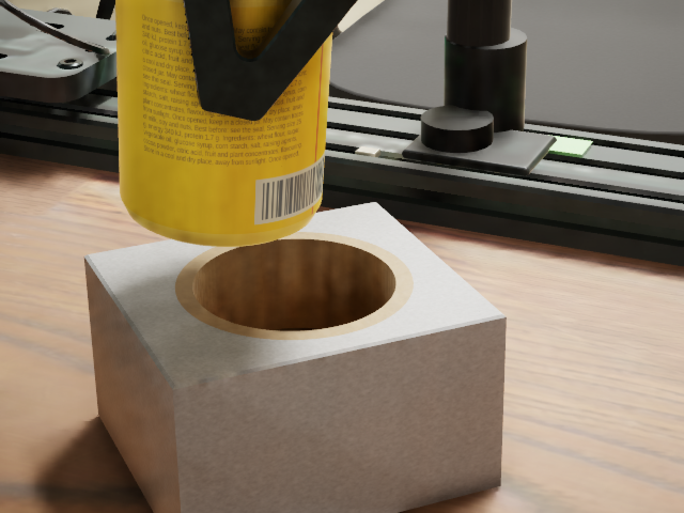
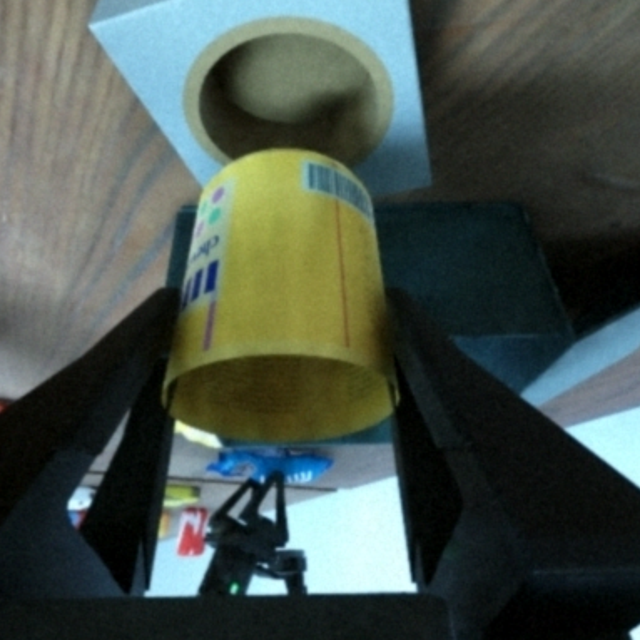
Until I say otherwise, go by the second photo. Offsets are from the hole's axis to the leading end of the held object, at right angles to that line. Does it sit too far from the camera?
Yes.

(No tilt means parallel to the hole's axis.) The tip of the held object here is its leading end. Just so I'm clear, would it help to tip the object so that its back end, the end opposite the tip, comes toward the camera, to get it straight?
No

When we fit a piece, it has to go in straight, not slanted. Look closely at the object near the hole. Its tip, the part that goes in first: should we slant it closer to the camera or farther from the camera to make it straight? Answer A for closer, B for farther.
A

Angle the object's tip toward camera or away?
toward
